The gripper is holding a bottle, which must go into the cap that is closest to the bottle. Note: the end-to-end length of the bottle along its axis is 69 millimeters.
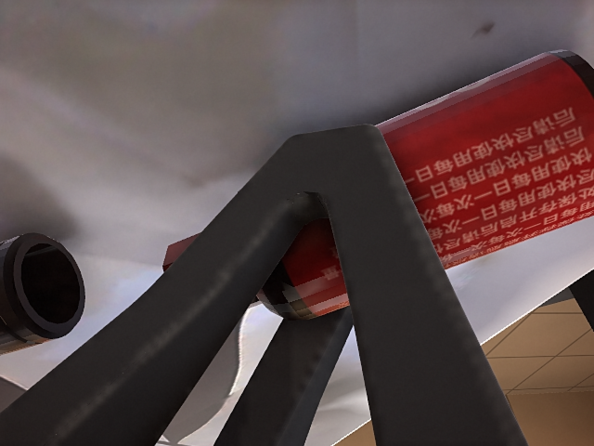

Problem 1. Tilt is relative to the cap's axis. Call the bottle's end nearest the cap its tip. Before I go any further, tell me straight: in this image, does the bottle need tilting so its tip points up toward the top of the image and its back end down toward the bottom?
Yes

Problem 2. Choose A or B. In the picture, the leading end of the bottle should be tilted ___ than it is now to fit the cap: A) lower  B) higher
B

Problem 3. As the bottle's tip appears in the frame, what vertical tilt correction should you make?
Tip tilted up

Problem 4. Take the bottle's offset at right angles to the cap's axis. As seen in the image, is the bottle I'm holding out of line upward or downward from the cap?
downward

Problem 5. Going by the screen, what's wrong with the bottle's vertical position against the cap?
It's low
